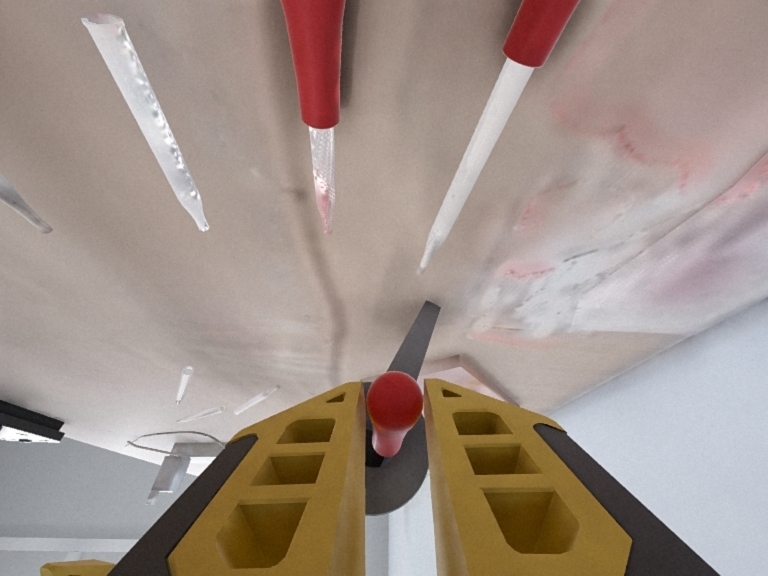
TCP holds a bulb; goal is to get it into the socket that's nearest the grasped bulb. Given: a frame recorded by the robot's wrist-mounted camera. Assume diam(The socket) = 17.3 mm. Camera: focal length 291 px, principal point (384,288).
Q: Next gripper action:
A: Tilt the bulb's tail end 7° right and 7° toward the bottom of the picture, pivoting on its leading end. Move the bulb 3.8 mm left. Then slide it straight in.
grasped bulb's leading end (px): (386,441)
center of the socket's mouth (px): (374,440)
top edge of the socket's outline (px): (374,415)
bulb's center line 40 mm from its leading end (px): (397,388)
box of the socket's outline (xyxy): [350, 415, 397, 467]
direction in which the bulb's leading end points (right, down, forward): [-0.06, 0.71, 0.70]
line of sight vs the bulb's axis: 18°
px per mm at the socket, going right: 2.7
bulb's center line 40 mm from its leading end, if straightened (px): (417,409)
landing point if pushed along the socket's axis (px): (384,443)
